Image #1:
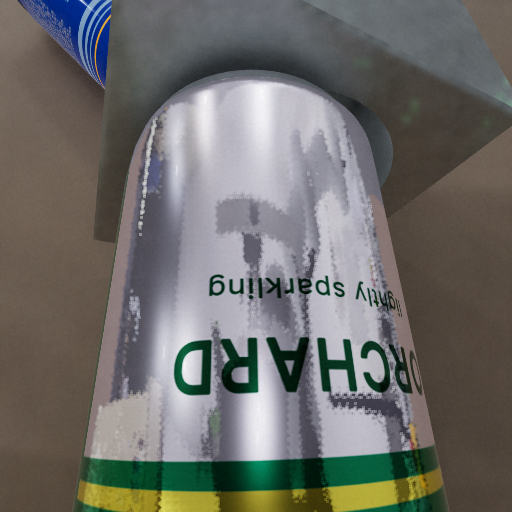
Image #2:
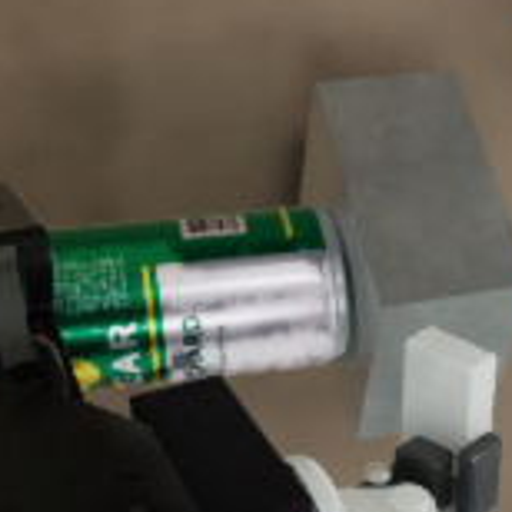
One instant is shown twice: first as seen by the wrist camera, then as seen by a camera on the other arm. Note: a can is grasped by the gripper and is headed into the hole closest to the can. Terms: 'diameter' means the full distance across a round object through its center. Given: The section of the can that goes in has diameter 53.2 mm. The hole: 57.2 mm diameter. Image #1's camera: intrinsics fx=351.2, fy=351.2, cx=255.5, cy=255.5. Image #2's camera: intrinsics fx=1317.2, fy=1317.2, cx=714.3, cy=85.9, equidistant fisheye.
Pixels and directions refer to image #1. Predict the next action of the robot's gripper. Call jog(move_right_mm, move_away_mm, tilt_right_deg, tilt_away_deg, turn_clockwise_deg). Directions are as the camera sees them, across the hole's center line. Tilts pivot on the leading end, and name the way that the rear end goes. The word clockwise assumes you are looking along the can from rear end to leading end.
jog(7.9, 13.1, 0, -3, 0)
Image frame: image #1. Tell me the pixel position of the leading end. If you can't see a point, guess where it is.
(250,158)
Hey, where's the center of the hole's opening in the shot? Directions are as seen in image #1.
(283,180)
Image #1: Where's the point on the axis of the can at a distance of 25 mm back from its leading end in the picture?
(253,253)
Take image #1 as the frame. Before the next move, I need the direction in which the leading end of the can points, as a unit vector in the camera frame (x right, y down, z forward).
[-0.03, -0.91, 0.42]
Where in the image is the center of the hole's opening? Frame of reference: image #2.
(335,284)
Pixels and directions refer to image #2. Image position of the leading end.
(334,283)
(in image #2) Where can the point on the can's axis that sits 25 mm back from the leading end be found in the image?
(261,290)
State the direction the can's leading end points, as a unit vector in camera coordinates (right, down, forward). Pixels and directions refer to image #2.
[0.89, -0.06, 0.45]
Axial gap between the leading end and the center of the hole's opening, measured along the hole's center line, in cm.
0.4 cm
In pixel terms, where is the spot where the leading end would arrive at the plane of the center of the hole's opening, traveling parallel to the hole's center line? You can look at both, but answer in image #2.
(344,281)
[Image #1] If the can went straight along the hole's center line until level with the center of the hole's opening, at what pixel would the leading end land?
(250,147)
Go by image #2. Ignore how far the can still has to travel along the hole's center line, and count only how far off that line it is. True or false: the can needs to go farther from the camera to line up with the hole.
True
